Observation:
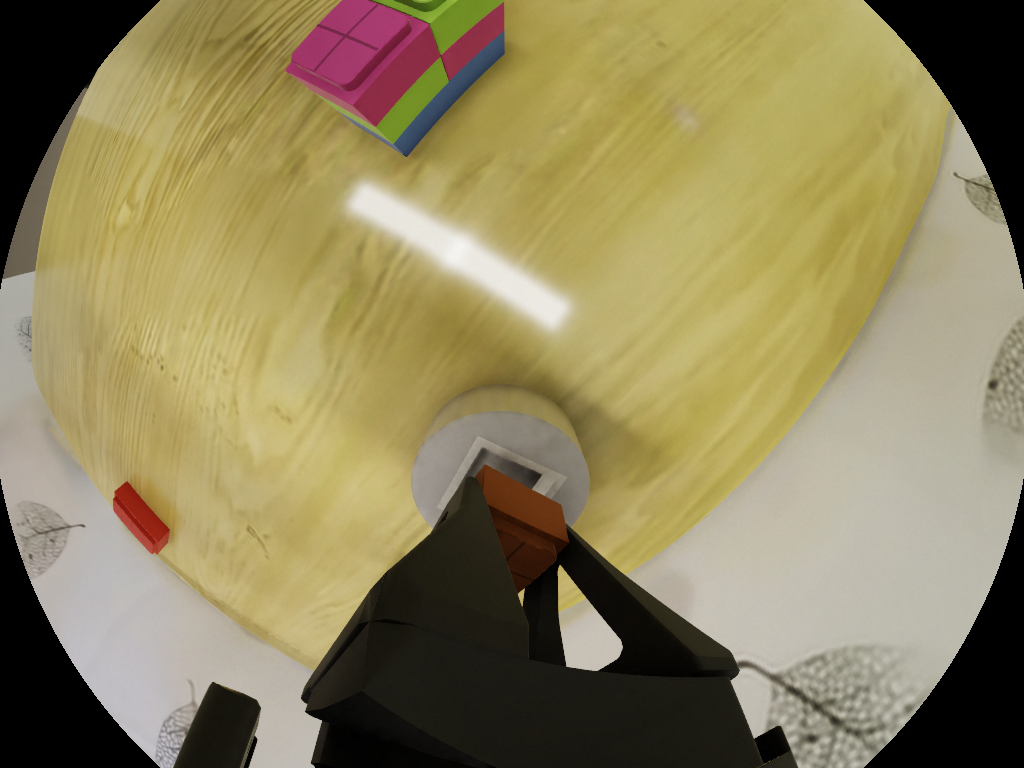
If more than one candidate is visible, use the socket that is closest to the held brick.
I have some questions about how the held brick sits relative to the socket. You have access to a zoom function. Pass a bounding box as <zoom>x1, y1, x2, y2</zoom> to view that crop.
<zoom>400, 340, 640, 580</zoom>
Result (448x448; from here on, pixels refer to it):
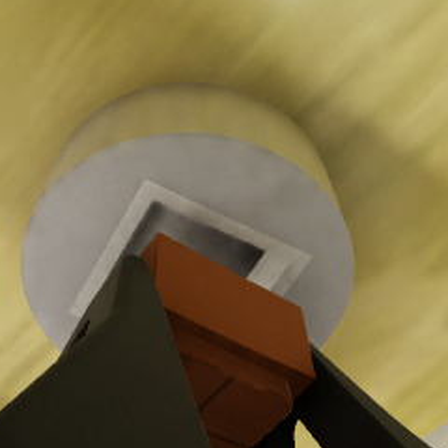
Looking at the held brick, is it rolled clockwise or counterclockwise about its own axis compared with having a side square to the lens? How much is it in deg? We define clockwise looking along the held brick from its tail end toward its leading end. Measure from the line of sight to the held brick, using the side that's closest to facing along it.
clockwise, 33°
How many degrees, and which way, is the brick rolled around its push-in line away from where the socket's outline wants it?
6° clockwise.
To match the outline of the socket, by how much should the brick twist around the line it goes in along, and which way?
Anticlockwise, 6°.
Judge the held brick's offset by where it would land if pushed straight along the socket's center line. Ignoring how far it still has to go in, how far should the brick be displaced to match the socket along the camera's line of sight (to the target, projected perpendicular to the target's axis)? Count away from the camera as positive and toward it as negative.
+4 mm
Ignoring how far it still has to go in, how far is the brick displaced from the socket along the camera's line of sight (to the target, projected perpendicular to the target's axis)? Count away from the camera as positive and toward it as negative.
-4 mm
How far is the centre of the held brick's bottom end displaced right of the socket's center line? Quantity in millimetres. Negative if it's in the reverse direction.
0
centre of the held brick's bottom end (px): [184, 327]
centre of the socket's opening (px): [186, 287]
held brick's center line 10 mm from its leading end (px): [184, 363]
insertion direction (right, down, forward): [-0.01, -0.33, 0.94]
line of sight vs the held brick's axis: 41°
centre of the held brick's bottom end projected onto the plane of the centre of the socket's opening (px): [186, 271]
